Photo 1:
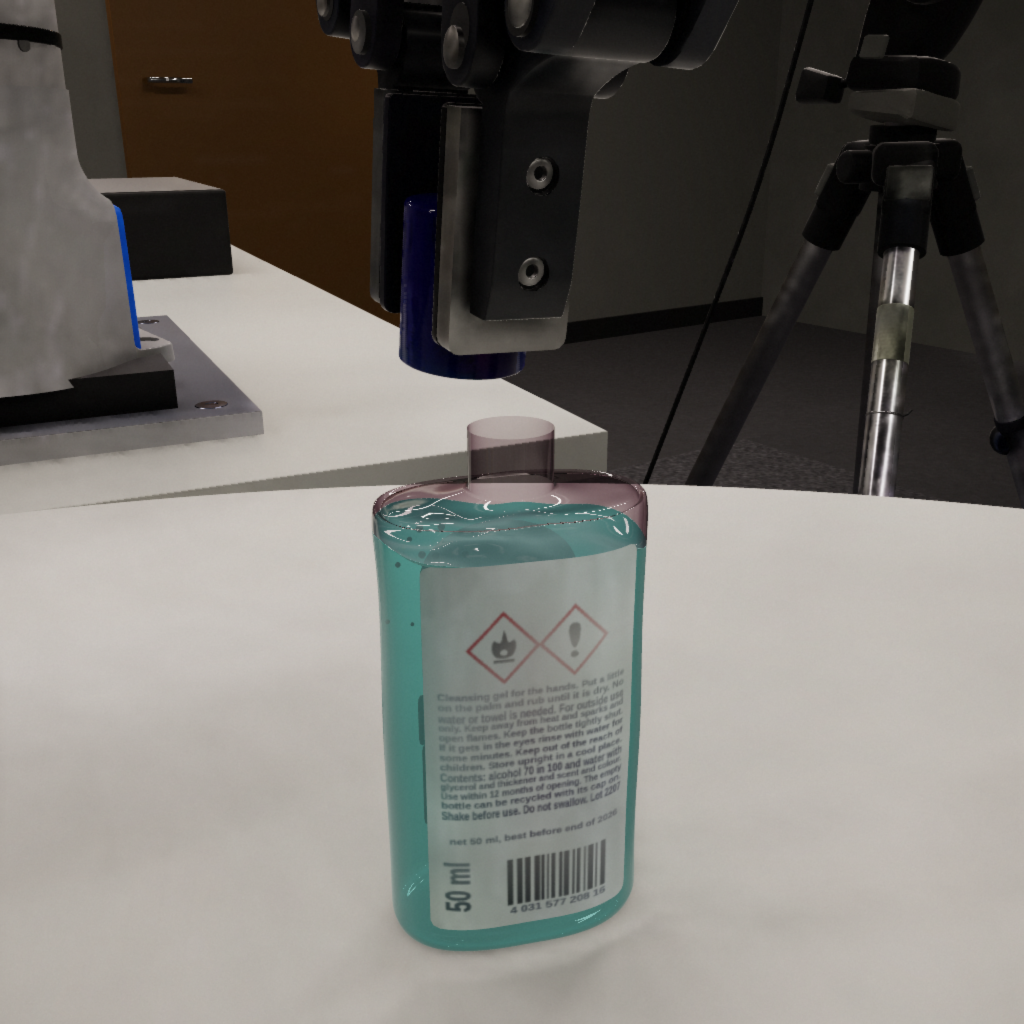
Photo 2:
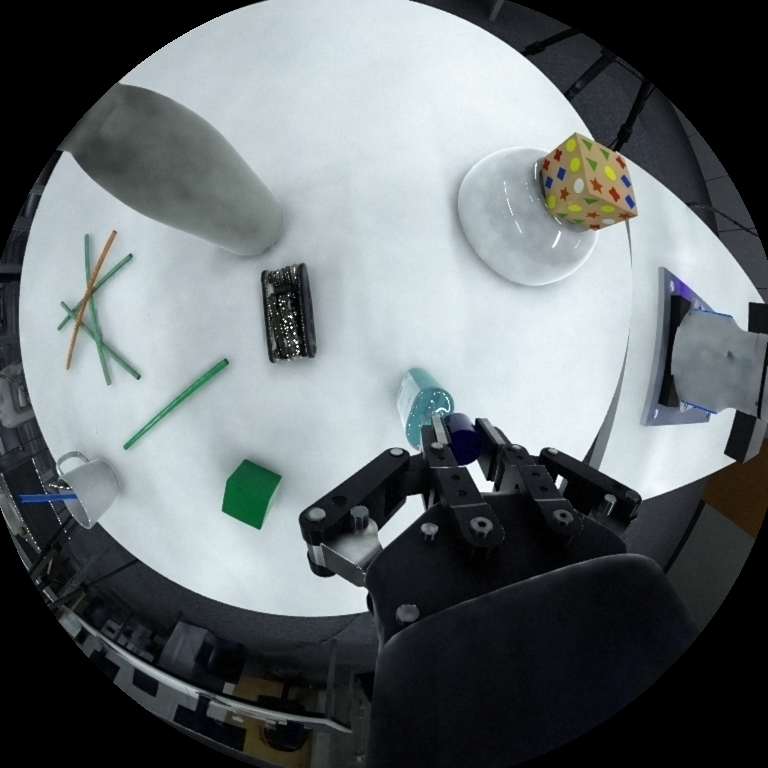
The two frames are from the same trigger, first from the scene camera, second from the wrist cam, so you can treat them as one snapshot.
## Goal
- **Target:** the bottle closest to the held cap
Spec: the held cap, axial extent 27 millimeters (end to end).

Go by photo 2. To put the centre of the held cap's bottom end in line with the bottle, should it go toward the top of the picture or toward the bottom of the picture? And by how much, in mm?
3.3 mm down
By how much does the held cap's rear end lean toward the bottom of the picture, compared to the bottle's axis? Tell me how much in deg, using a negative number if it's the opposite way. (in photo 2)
3
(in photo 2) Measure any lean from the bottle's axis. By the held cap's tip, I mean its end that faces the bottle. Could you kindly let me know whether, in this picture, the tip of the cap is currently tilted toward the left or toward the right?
The tip is tilted toward the right.
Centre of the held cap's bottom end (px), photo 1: (461, 360)
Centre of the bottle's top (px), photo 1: (512, 485)
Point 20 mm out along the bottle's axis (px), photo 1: (511, 372)
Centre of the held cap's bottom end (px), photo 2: (455, 428)
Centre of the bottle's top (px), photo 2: (431, 422)
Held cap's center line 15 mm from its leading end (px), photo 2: (459, 439)
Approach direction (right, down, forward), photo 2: [-0.03, -0.22, 0.97]
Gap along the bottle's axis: 20.3 mm
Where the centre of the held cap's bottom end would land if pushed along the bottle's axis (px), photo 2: (448, 417)
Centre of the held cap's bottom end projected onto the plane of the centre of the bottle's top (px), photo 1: (464, 470)
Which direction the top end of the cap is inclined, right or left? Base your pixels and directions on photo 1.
It is inclined to the right.
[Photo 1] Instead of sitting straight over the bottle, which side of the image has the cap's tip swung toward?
Left
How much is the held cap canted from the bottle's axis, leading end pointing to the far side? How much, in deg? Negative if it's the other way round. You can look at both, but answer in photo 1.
5
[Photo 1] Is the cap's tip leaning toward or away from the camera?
It's leaning away from the camera.
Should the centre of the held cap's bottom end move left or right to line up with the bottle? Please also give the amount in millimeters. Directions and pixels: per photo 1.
8.5 mm right
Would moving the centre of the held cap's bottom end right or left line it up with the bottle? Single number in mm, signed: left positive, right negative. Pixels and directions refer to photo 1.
-8.5
